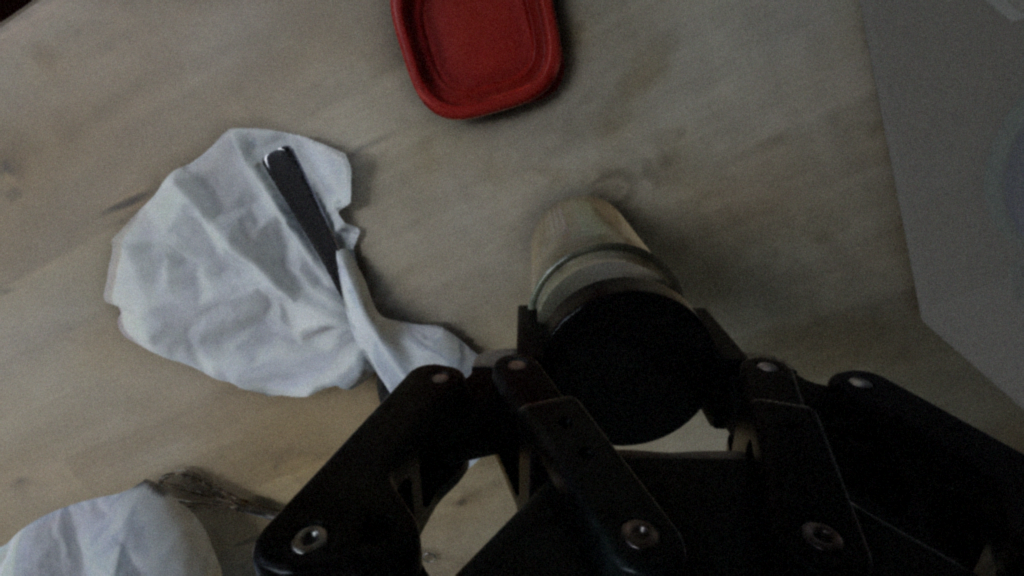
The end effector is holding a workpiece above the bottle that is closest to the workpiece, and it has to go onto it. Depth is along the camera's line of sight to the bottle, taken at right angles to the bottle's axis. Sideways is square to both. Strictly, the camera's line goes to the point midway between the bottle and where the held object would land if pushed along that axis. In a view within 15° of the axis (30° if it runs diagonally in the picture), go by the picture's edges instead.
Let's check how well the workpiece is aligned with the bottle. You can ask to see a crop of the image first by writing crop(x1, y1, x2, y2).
crop(490, 210, 760, 480)
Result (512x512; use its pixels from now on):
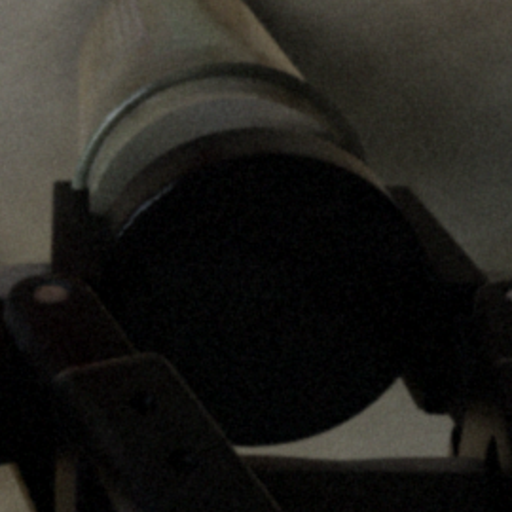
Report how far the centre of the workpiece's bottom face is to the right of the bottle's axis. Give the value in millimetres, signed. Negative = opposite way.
0.5
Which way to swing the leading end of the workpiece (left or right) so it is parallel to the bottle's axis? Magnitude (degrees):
0°
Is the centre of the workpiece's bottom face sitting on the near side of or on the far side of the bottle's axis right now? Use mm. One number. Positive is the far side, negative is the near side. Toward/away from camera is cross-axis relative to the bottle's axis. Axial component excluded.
6.2
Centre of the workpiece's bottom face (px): x=246, y=274
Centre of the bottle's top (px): x=228, y=231
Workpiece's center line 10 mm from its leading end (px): x=258, y=306
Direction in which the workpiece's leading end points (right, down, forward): [0.03, -0.36, 0.93]
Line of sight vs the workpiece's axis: 30°
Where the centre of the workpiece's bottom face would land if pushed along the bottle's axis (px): x=242, y=262
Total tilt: 1°
